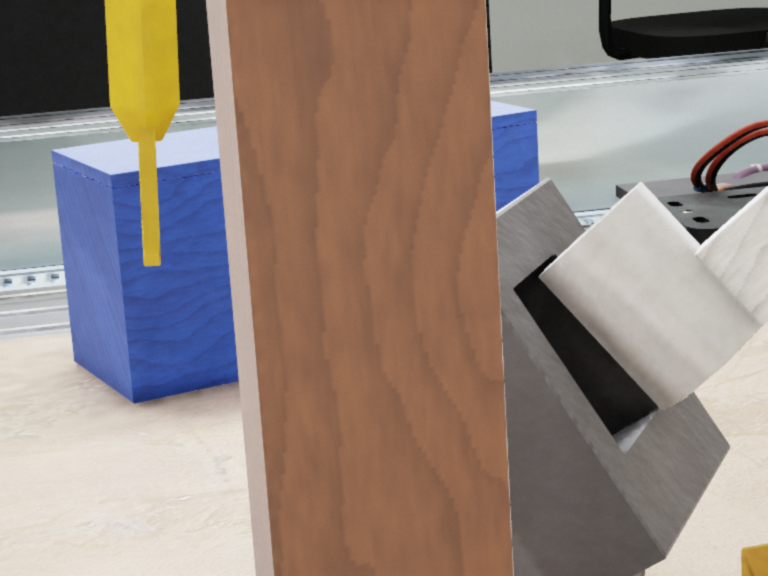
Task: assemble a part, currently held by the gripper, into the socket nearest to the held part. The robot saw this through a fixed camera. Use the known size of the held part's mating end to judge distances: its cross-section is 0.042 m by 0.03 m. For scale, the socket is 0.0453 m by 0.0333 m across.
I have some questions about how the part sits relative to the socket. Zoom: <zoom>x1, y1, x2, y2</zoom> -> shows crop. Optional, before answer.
<zoom>368, 90, 768, 490</zoom>
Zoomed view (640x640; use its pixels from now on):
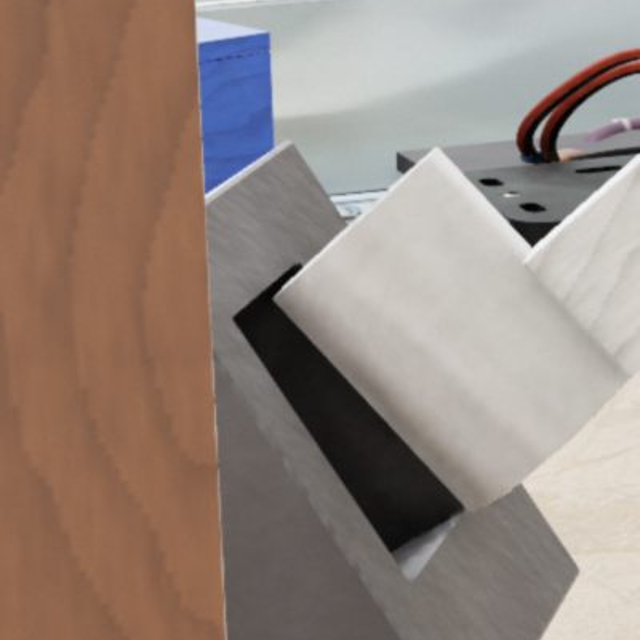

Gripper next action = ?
Tilt the part's rear end 10° toward the bottom of the picture and 5° toward the viewer, pivoting on its leading end. Then guide it straight in.

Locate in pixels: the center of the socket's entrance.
(352, 416)

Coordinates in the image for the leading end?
(378, 396)

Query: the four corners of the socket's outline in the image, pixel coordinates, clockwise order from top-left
(231, 317), (298, 260), (465, 509), (410, 584)

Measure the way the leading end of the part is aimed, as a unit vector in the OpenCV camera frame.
[-0.68, 0.65, 0.35]

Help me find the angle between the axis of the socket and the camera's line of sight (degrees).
68°

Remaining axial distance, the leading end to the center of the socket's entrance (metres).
0.0052 m

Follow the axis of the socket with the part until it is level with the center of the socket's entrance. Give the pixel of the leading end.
(350, 413)

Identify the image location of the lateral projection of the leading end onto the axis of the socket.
(381, 399)
